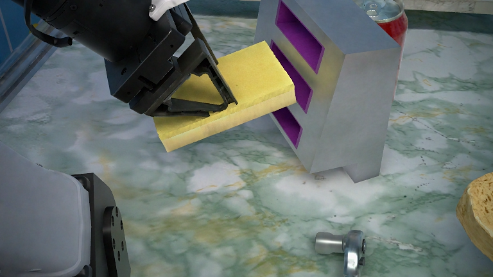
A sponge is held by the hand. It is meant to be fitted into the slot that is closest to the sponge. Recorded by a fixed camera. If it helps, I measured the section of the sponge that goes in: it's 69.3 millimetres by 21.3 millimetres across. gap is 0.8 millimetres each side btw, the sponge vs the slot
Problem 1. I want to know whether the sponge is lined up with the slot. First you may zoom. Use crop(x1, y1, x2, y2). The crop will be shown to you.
crop(80, 0, 340, 260)
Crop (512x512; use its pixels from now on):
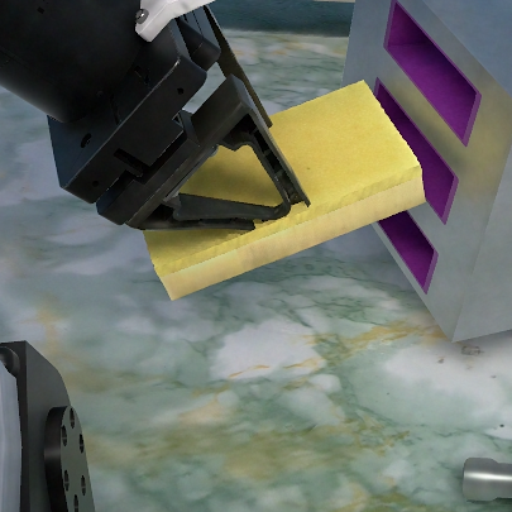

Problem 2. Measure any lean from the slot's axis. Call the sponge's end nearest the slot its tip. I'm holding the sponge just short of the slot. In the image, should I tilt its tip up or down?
Down

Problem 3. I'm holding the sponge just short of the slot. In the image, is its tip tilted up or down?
Up

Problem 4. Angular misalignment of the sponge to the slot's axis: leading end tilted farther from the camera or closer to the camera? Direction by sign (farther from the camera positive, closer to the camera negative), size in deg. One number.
-16.2

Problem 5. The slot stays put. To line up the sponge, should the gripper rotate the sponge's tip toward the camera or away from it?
Rotate the tip 16.2° away from the camera.

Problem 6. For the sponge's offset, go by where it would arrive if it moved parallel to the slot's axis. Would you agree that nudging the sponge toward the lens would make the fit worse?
No

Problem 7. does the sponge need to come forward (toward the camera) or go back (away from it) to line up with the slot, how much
forward, 1.9 mm

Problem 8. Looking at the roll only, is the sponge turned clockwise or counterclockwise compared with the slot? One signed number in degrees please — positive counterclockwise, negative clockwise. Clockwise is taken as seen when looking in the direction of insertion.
3.7

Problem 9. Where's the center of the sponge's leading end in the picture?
x=395, y=137

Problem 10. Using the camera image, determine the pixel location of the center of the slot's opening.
x=410, y=148

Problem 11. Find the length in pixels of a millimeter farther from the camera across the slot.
1.1

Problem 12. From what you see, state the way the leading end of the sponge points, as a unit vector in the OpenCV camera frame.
[0.93, -0.36, 0.08]

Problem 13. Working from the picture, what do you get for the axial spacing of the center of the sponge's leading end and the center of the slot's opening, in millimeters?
5.5

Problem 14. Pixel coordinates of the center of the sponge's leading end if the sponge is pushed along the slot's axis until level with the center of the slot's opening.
x=406, y=136

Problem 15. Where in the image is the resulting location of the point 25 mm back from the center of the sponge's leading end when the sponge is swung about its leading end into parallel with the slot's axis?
x=342, y=145
